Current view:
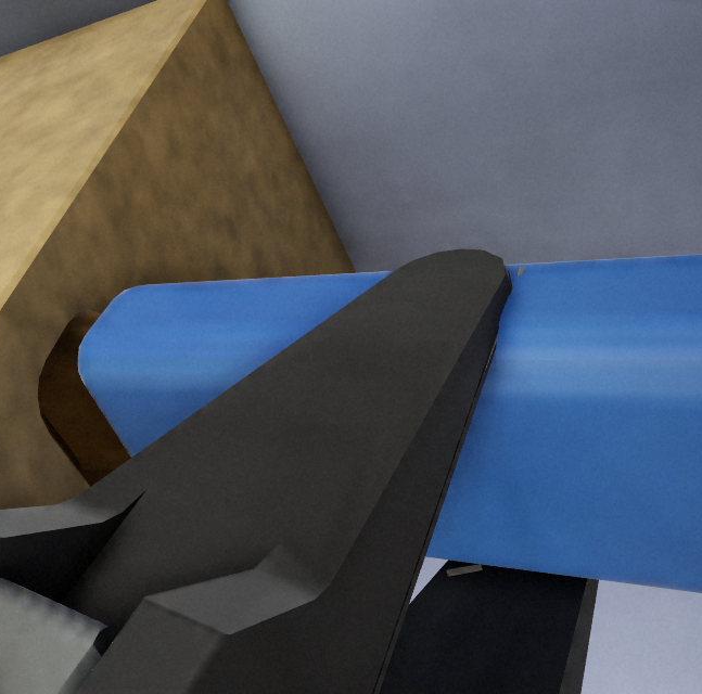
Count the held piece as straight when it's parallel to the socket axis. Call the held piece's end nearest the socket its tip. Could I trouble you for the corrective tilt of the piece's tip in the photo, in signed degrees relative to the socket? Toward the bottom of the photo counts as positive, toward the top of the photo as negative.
+7°
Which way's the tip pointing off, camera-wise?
Away from the camera.
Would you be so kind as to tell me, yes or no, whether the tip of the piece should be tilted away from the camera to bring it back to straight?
No
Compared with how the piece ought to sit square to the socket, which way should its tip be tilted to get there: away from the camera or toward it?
Toward it
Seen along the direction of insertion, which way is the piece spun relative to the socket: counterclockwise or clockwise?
It's spun clockwise.
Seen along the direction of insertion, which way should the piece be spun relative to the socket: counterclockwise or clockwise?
It should be spun counterclockwise.
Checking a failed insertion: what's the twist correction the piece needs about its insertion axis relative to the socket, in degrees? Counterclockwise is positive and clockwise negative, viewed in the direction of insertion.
2°
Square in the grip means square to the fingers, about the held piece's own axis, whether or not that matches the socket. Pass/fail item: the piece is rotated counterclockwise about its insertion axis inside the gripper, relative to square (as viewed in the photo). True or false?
False
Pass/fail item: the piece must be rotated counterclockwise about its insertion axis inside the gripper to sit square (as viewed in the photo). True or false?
True
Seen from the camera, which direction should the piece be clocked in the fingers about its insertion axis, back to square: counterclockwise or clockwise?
counterclockwise
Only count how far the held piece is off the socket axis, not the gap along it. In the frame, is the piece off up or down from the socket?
up
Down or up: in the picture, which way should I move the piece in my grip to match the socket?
down
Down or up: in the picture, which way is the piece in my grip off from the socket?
up
